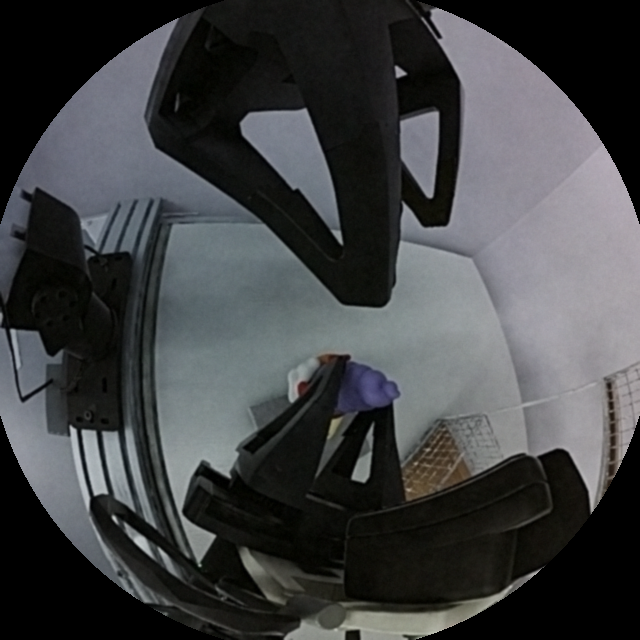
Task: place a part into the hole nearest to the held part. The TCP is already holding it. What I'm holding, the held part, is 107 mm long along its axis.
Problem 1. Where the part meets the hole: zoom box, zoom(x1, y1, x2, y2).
zoom(210, 270, 420, 480)
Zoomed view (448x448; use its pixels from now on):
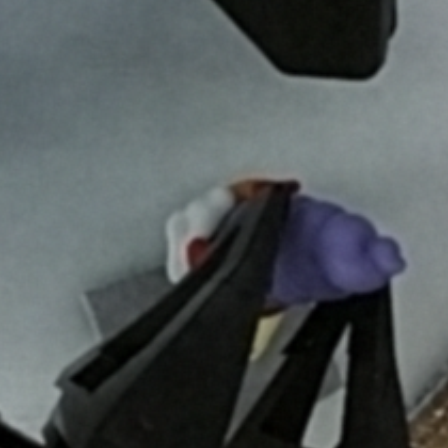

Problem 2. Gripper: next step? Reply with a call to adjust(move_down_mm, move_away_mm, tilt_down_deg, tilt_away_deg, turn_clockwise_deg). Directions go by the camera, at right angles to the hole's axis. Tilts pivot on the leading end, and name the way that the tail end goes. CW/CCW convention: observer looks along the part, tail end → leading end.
adjust(30.1, 13.5, -8, 1, 0)

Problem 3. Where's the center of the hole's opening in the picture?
(234, 311)

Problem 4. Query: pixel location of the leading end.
(211, 246)

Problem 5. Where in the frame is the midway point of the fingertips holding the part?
(322, 225)

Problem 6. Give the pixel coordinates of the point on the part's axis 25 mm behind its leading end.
(232, 247)

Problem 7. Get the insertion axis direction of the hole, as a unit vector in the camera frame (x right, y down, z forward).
[-0.34, 0.39, 0.86]

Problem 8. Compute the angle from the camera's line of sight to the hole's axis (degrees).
20 degrees

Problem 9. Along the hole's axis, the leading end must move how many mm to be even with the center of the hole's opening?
Unclear at this size: about 22 to 46 mm. A closer look would settle it.

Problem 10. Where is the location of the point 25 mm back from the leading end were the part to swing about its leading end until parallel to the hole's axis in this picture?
(232, 238)

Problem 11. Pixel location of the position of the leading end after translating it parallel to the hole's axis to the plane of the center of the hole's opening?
(194, 254)
